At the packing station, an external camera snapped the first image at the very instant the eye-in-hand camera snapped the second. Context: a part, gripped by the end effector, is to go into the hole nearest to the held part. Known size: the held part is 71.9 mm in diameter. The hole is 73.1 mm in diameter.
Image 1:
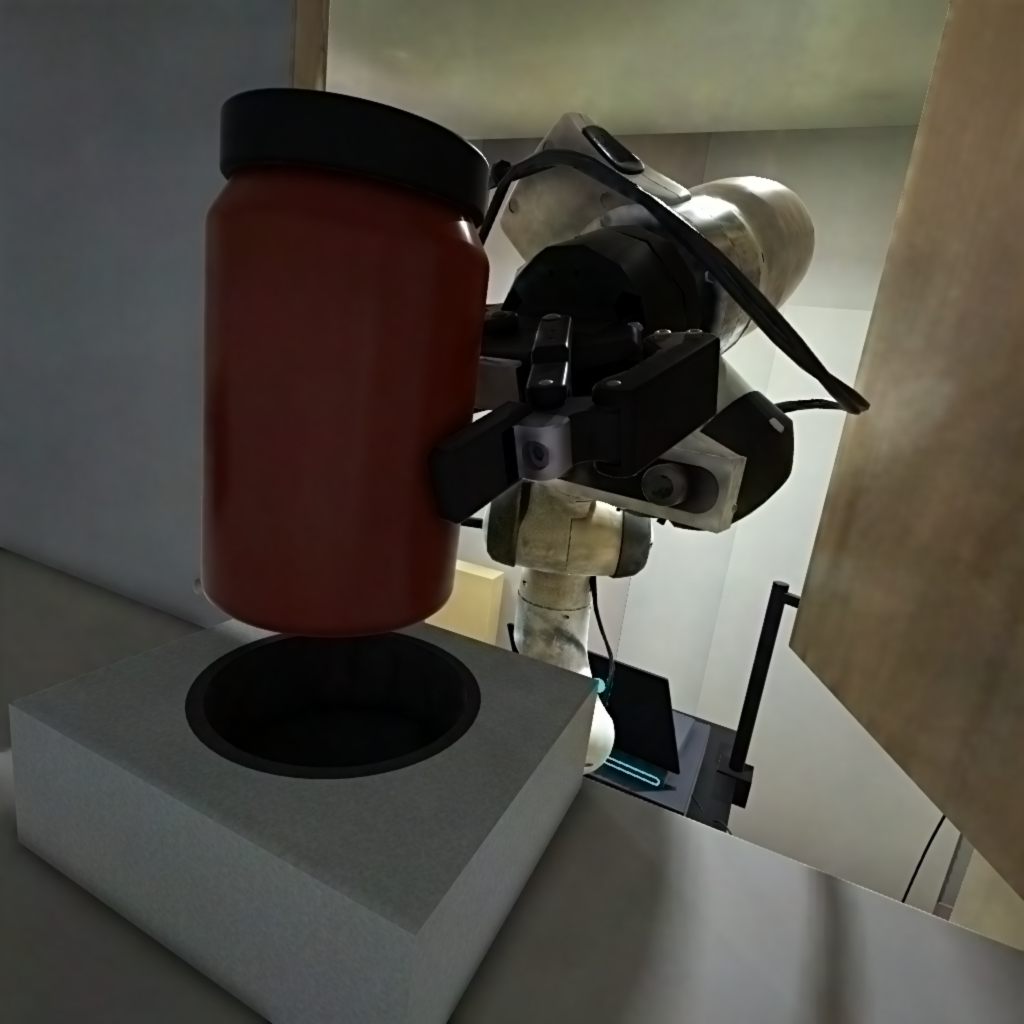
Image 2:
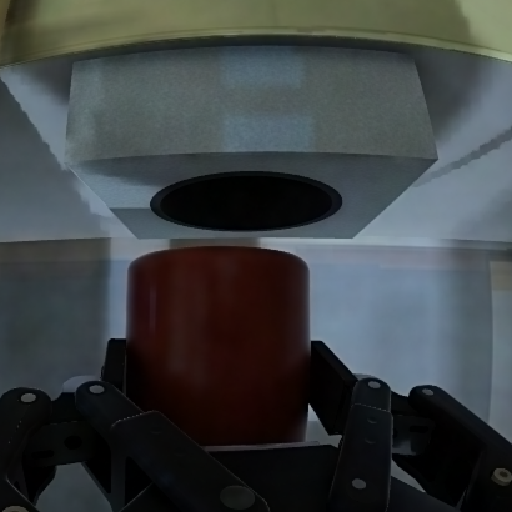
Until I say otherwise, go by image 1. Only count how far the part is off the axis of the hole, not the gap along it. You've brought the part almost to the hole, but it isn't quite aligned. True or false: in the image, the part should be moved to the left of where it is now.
False

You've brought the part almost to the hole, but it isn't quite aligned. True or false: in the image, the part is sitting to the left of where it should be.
True

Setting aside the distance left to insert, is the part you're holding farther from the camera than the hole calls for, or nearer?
Farther
